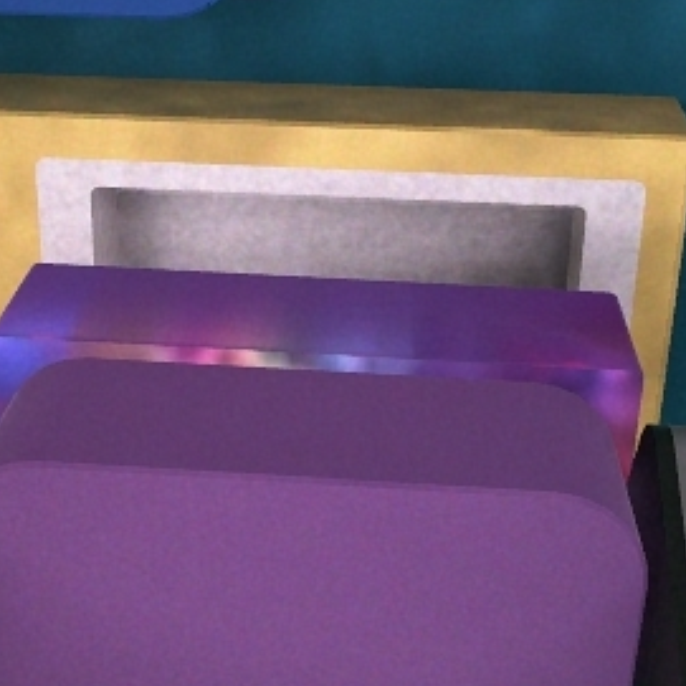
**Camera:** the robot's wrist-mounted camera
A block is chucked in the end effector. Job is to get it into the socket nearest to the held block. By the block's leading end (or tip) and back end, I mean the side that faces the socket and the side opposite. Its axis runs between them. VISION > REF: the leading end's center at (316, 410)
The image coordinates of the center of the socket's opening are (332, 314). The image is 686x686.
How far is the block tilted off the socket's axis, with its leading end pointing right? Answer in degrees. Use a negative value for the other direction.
-1
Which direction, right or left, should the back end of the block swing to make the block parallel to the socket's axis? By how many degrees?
1 degree left
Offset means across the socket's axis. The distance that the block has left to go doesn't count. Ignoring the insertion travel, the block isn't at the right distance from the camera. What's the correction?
Move it farther from the camera.
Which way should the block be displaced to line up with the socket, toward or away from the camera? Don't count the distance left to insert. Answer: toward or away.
away
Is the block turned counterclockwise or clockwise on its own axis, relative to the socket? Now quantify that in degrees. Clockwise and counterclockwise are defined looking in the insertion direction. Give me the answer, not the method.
1 degree clockwise
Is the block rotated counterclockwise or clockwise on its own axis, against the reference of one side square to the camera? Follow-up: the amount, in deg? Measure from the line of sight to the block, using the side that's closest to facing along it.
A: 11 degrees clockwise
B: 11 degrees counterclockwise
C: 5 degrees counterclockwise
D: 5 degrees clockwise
C
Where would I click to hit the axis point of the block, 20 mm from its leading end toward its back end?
(303, 504)
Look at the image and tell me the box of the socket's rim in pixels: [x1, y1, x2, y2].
[89, 186, 588, 436]
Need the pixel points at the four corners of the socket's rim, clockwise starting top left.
(89, 186), (588, 206), (564, 436), (101, 411)
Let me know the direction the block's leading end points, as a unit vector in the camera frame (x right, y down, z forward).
[0.07, -0.42, 0.91]
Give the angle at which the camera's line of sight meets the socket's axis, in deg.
23
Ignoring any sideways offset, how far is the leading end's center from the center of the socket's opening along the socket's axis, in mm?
33.2 mm
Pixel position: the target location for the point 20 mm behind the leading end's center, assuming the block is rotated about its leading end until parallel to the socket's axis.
(299, 504)
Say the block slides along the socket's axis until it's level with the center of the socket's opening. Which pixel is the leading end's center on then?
(337, 294)
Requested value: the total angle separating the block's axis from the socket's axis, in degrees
1
